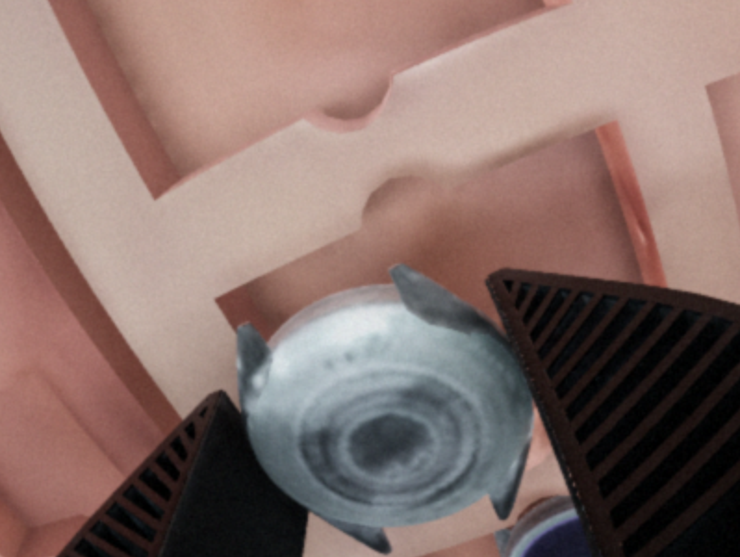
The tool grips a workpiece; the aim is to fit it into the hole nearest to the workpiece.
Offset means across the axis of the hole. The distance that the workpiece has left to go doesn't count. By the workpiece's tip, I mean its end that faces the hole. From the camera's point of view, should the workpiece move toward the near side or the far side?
Toward the far side.
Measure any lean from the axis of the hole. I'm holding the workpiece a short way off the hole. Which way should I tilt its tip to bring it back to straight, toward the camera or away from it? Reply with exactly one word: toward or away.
away
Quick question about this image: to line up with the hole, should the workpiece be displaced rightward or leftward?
It should be displaced rightward.
